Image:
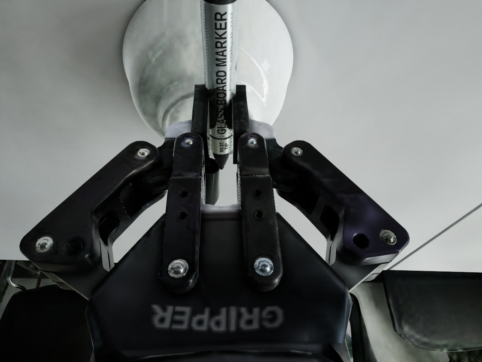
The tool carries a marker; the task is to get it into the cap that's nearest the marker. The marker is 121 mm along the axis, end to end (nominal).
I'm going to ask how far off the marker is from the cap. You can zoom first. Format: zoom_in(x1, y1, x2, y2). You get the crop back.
zoom_in(160, 120, 260, 220)
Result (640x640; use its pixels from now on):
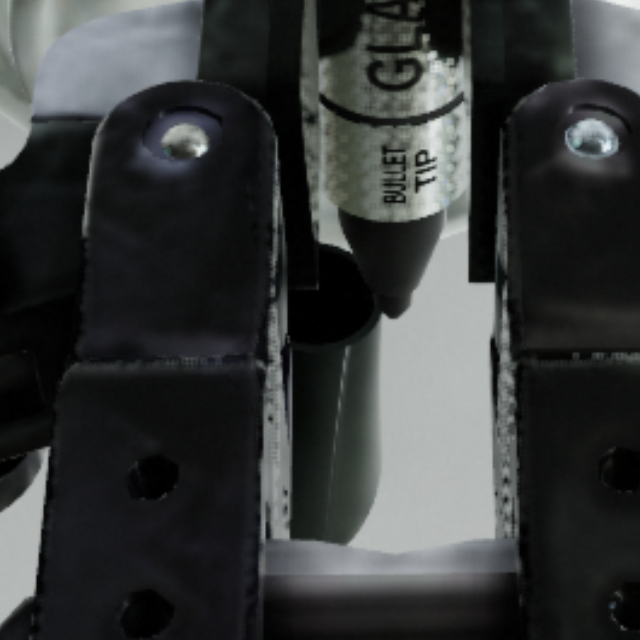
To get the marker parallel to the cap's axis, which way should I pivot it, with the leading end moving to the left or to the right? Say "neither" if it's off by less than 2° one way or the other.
left
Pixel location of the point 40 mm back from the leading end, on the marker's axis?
[390, 32]
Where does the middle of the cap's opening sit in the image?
[312, 295]
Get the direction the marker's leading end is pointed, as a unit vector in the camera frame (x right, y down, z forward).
[-0.04, 0.58, 0.81]
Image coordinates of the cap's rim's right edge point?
[374, 303]
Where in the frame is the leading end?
[393, 315]
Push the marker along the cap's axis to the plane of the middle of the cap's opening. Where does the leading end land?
[387, 357]
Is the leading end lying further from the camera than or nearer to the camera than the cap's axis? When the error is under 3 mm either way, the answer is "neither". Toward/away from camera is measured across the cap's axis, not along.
nearer
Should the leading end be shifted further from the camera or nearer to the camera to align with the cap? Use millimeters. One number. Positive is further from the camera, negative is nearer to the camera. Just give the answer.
7.2
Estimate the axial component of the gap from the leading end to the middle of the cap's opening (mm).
7.0 mm
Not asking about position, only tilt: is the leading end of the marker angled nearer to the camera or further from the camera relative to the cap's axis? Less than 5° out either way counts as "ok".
ok
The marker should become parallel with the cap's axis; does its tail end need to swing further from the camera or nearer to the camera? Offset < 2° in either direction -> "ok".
further
